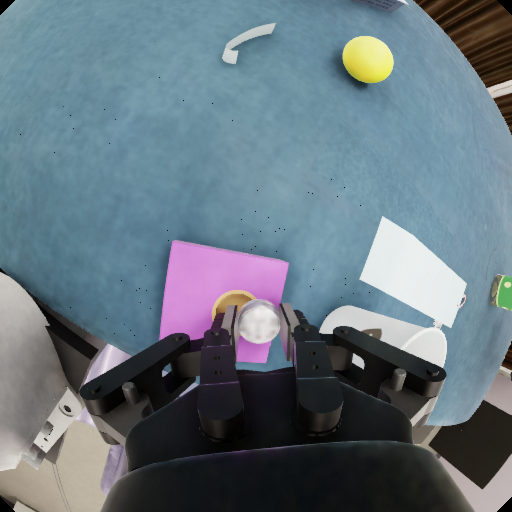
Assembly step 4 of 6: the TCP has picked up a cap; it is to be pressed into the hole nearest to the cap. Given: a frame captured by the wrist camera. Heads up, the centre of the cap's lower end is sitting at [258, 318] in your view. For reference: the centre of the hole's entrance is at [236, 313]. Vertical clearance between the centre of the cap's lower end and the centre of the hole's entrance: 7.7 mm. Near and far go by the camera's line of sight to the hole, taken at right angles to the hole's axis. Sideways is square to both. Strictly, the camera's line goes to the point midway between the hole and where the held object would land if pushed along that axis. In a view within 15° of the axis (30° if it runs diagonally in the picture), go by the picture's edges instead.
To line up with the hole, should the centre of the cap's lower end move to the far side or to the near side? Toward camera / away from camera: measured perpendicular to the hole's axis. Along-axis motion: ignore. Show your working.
Leading end at [258, 318], hole at [236, 313]
Gap along the axis ≈ 7.7 mm
Pushed straight in, it lands at [256, 314]
Its miss has a component of 9.9 px to the far side
Scale that way ≈ 1.32 px/mm
Offset = 9.9 / 1.32 = 7.5 mm
Answer: Near side

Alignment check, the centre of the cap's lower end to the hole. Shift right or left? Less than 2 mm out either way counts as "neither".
Left

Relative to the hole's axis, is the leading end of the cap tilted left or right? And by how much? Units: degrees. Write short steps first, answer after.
Leading end at [258, 318]
10 mm back along its center line: [259, 324]
If it were straight, that would be at [262, 323]
The difference has a component of 3.5 px left
At about 1.58 px/mm, that's 3.5 / 1.58 = 2.2 mm
Its rear end leans asin(2.2 / 10) = 13° that way, so its leading end points right
Answer: Right, 13°

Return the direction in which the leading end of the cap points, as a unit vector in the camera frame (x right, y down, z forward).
[-0.03, -0.20, 0.98]

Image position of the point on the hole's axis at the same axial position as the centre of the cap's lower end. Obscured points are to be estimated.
[238, 317]
